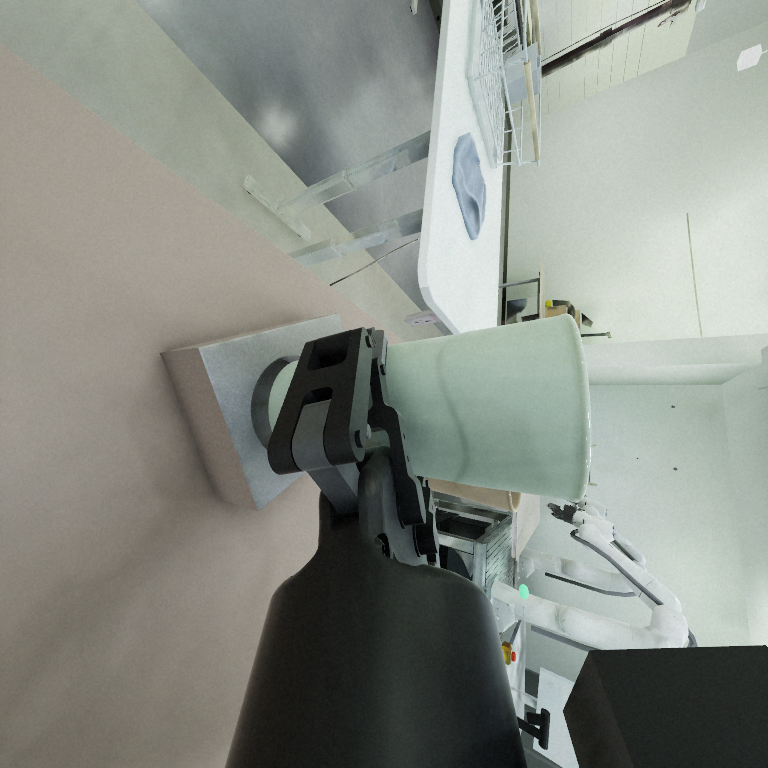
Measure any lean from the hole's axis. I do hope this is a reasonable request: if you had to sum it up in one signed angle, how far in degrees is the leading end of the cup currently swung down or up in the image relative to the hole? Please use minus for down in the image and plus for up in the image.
-2°
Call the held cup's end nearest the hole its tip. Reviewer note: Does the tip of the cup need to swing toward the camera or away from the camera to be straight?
The tip needs to swing 9° away from the camera.
